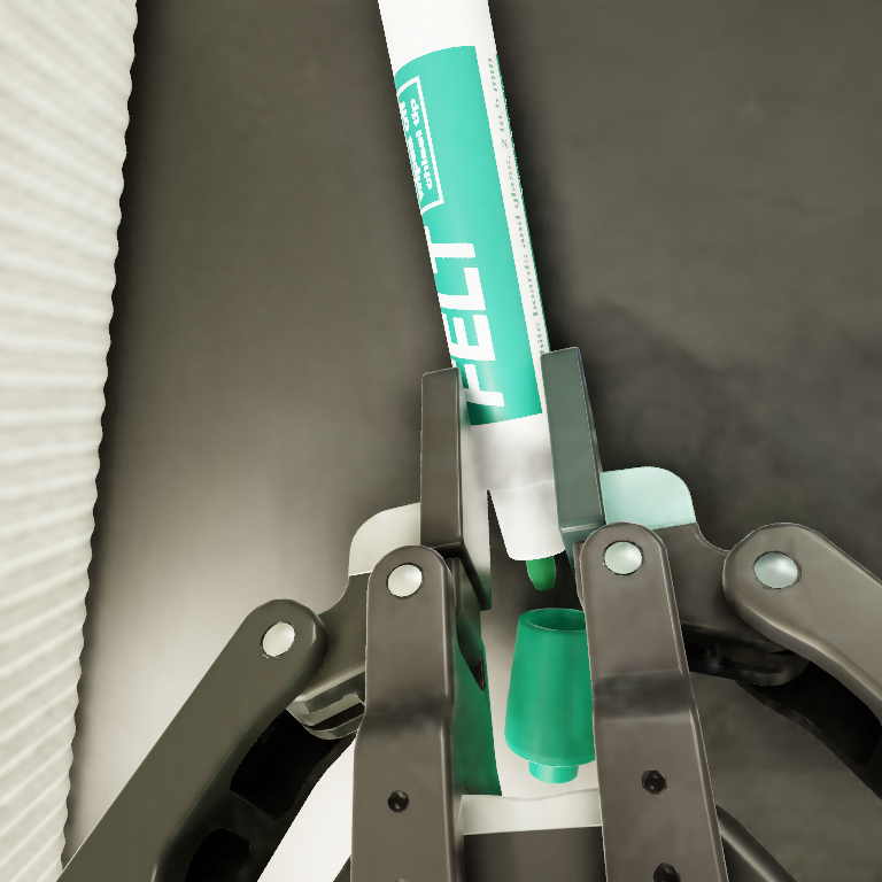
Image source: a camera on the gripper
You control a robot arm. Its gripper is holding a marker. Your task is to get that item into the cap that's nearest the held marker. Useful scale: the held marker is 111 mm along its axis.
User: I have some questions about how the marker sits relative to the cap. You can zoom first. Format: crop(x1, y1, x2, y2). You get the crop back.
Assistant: crop(430, 370, 740, 680)
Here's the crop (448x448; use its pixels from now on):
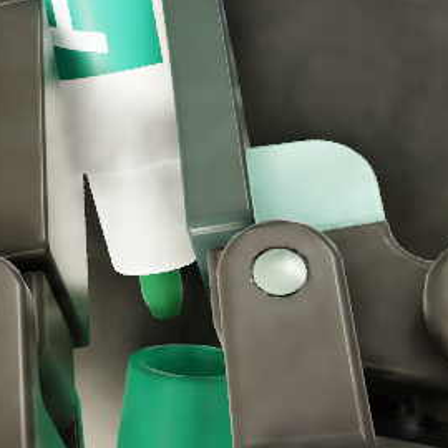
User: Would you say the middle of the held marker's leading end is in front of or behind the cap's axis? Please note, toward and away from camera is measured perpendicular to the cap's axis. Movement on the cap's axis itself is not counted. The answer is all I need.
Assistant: Behind
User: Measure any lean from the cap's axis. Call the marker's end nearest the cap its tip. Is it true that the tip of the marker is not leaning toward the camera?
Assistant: Yes
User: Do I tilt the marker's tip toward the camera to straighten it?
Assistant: Yes.
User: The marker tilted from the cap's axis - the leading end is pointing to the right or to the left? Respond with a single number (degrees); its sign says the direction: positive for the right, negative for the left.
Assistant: 13
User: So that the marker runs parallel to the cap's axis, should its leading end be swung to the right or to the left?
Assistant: Left
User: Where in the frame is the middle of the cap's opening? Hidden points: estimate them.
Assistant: [192, 361]
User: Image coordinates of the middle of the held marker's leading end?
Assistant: [167, 315]
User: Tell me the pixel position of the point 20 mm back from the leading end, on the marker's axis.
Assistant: [138, 164]
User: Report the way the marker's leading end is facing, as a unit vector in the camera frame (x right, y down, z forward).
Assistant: [0.20, 0.98, 0.09]
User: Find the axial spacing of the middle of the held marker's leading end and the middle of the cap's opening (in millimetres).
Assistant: 5.2
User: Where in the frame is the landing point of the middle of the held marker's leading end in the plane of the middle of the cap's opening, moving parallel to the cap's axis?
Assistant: [165, 355]
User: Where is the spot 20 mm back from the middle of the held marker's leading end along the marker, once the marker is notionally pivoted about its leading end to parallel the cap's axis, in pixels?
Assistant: [175, 160]
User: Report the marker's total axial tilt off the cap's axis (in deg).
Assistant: 14
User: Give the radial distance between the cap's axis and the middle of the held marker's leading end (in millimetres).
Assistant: 3.8
